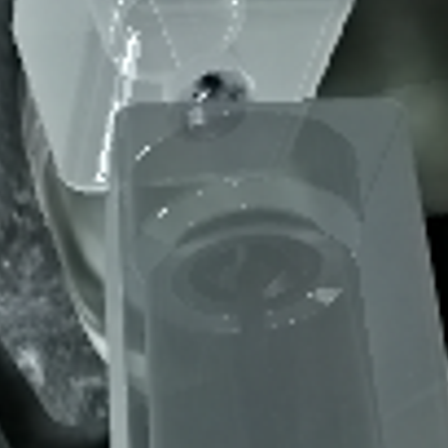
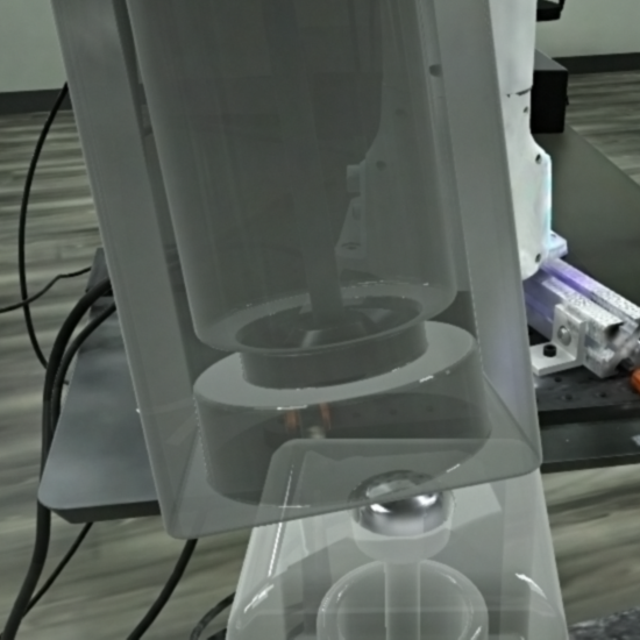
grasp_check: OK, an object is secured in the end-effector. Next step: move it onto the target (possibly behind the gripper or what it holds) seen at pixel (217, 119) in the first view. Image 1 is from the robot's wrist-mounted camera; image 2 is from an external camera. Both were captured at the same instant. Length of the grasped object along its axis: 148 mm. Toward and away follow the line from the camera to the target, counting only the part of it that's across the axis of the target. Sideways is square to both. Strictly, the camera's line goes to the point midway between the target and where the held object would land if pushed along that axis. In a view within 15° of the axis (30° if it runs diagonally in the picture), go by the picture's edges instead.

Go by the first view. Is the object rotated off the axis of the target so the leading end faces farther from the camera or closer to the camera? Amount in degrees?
0.8° closer
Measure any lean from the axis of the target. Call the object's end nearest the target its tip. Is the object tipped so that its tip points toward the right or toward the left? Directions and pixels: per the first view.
Its tip points toward the right.
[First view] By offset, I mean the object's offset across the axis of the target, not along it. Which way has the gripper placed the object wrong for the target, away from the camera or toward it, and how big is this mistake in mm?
Away from the camera, 8 mm.
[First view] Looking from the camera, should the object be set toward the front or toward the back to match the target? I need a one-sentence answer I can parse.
It should be set toward the front.
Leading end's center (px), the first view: (239, 188)
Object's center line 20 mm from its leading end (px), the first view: (248, 286)
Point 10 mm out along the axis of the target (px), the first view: (235, 160)
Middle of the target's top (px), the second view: (401, 486)
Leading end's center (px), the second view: (350, 442)
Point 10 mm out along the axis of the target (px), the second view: (400, 430)
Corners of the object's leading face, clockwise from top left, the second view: (199, 418), (479, 369), (549, 474), (163, 548)
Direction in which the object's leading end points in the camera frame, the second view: [0.13, 0.96, 0.23]
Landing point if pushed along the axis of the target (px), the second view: (352, 498)
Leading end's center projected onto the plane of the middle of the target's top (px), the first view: (222, 148)
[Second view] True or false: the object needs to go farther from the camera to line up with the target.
True
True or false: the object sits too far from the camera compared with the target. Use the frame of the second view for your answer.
False
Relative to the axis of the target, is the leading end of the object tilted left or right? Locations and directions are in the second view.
Right
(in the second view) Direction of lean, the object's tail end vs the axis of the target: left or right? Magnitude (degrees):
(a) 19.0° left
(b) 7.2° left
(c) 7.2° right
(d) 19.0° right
b
